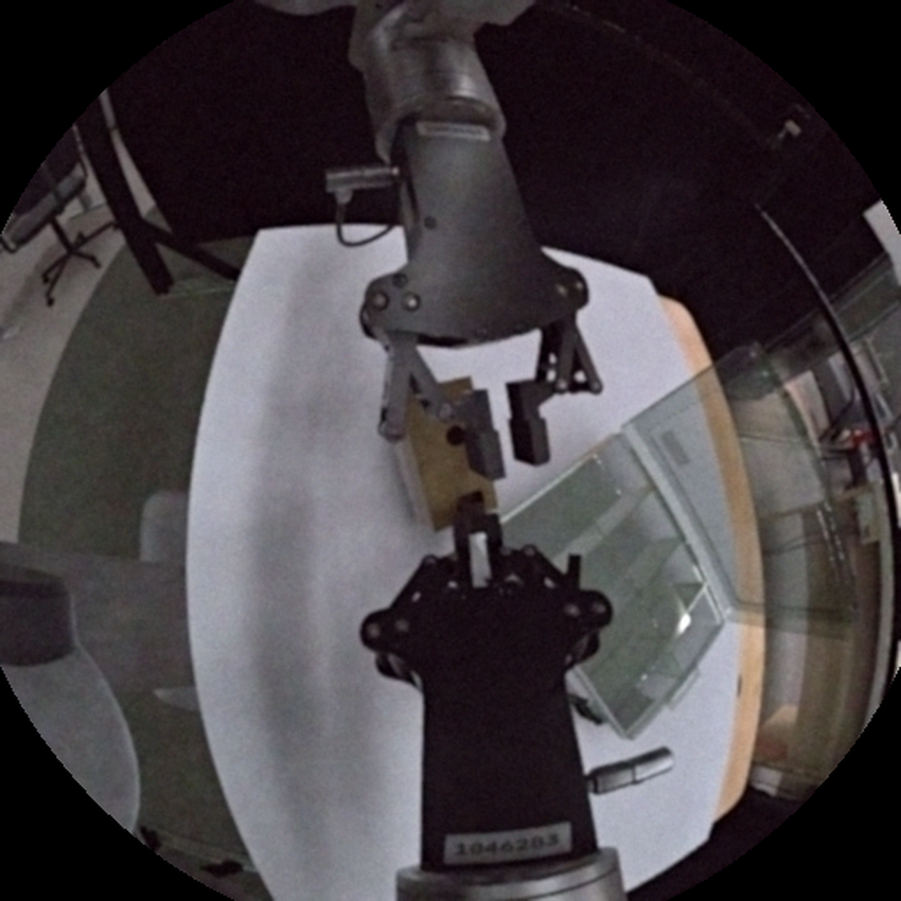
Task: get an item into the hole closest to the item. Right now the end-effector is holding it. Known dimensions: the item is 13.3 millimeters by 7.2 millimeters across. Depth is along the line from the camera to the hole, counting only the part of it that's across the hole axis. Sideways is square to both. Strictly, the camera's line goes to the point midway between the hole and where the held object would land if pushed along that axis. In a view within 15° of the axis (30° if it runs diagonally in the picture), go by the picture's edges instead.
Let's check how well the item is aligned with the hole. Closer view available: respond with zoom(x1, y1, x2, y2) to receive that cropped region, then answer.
zoom(390, 410, 570, 590)
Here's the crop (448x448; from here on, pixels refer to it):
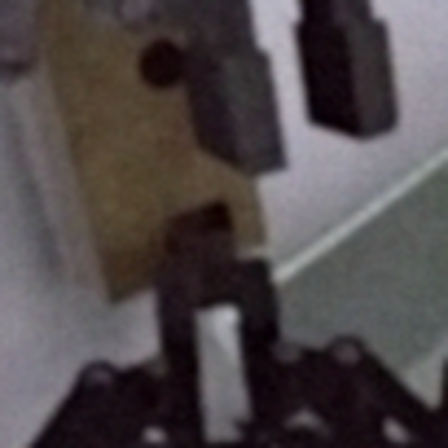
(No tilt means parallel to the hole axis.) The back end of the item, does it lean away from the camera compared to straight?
No
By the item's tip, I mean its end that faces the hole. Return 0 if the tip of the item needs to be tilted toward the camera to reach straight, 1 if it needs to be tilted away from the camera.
0
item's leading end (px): (208, 246)
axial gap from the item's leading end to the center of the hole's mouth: 10 mm
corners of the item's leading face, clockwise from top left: (177, 235), (237, 228), (239, 257), (180, 264)
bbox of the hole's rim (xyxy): [160, 196, 236, 266]
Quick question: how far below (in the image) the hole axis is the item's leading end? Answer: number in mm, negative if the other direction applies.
+2
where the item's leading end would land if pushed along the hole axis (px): (189, 236)
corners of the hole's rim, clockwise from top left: (160, 220), (227, 196), (236, 241), (171, 266)
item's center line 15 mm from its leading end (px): (212, 279)
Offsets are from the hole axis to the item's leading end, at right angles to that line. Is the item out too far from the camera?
No
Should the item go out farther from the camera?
Yes
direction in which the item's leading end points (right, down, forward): [0.01, -0.29, 0.96]
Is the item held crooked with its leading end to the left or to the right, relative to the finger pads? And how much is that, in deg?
0 degrees
